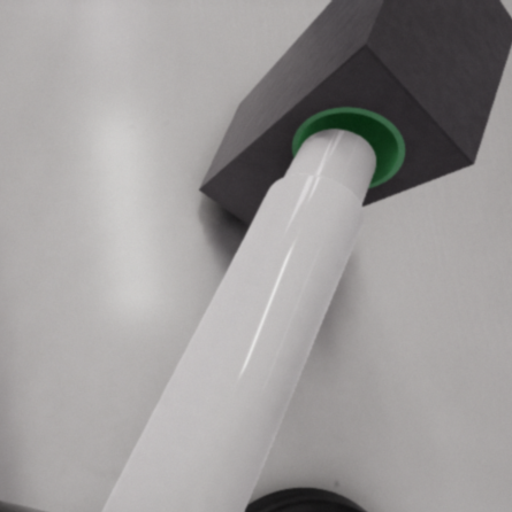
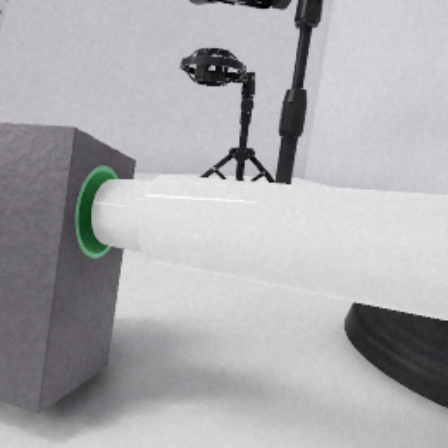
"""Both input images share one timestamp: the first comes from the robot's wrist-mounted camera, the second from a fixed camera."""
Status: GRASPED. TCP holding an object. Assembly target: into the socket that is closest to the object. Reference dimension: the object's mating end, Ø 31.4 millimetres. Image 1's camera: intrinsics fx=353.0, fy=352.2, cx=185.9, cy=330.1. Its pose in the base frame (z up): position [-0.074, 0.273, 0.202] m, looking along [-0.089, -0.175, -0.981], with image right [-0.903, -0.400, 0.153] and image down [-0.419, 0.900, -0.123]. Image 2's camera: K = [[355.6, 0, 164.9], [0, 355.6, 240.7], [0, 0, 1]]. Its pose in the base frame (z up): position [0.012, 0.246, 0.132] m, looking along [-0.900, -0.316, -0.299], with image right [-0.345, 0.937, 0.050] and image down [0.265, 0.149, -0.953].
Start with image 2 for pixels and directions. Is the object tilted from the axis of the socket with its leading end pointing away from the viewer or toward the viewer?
Away
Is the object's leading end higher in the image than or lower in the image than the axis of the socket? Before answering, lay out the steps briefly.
Leading end at [108, 212], socket at [101, 212]
Gap along the axis ≈ 4.4 mm
Pushed straight in, it lands at [98, 210]
Its miss has a component of 1.7 px toward the top of the picture
Scale that way ≈ 2.58 px/mm
Offset = 1.7 / 2.58 = 0.7 mm
=> Higher
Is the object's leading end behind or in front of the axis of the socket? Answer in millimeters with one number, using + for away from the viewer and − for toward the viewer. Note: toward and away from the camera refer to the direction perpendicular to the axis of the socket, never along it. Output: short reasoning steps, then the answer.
Image 2: leading end at [108, 212], socket at [101, 212]
Image 1: leading end at [336, 159], socket at [344, 154]
Let g be the gap along the axis, d the offset away from image 2's camera, and s the offset downward in image 2
s ≈ -0.6 mm
In image 2 it looks 2.6 mm out along the axis: 0.87 g + 0.49 d = 2.6
In image 1 it looks -1.7 mm across the axis (right is positive): 0.83 d - 0.55 s = -1.7
Solving: g = 4.4 mm, d = -2.4 mm
=> -2.4
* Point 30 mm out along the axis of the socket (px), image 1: [314, 229]
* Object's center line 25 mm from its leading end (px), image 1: [308, 220]
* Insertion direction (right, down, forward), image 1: [0.40, -0.90, 0.18]
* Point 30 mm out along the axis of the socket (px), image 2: [174, 222]
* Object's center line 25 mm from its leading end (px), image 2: [169, 220]
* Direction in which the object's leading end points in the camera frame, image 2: [-0.92, -0.15, 0.37]
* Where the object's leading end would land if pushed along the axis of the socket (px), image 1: [340, 148]
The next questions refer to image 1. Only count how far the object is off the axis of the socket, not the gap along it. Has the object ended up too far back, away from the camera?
No
